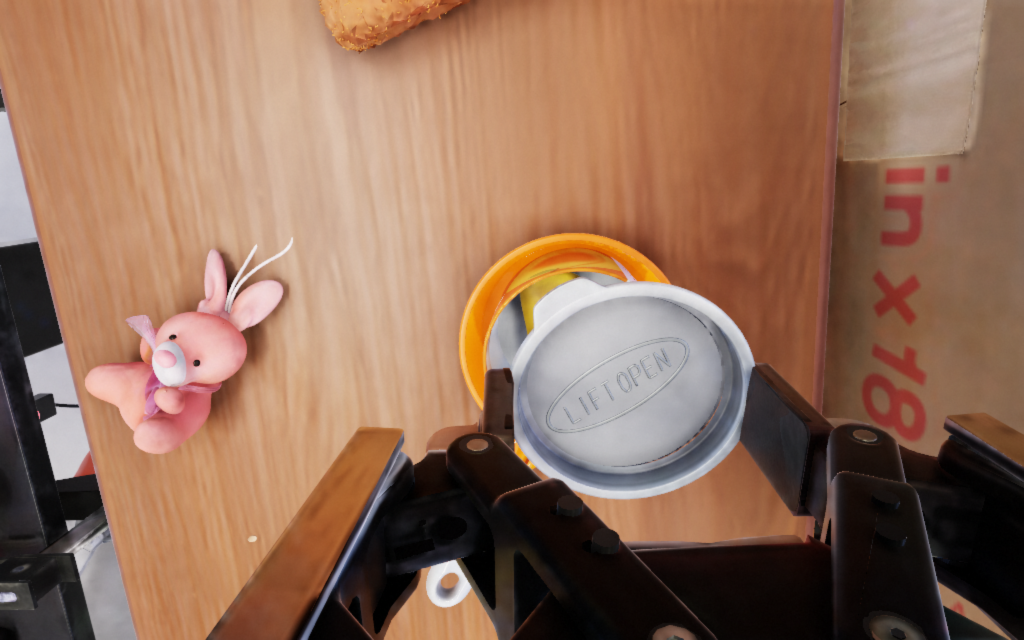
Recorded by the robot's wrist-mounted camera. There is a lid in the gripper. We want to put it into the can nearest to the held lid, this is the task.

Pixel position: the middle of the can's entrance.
(577, 361)
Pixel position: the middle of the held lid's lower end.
(624, 383)
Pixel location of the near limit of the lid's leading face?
(600, 286)
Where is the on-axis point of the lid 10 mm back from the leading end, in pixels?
(631, 402)
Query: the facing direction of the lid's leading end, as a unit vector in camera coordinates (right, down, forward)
[-0.01, -0.40, 0.92]
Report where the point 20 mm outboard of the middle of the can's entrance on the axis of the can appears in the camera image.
(580, 380)
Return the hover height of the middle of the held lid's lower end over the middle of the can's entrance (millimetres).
34.8 mm
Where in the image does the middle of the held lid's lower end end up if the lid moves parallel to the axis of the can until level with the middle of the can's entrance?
(611, 348)
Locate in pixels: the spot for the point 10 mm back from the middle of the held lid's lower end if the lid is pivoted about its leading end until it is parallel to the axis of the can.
(628, 396)
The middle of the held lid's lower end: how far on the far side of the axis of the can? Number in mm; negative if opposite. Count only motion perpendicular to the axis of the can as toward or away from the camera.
-1.3
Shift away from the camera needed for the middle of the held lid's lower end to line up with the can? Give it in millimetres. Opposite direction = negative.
1.3
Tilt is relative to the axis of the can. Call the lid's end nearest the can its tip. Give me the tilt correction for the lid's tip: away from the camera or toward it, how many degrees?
Away from the camera, 11°
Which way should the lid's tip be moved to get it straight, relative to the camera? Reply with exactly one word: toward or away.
away
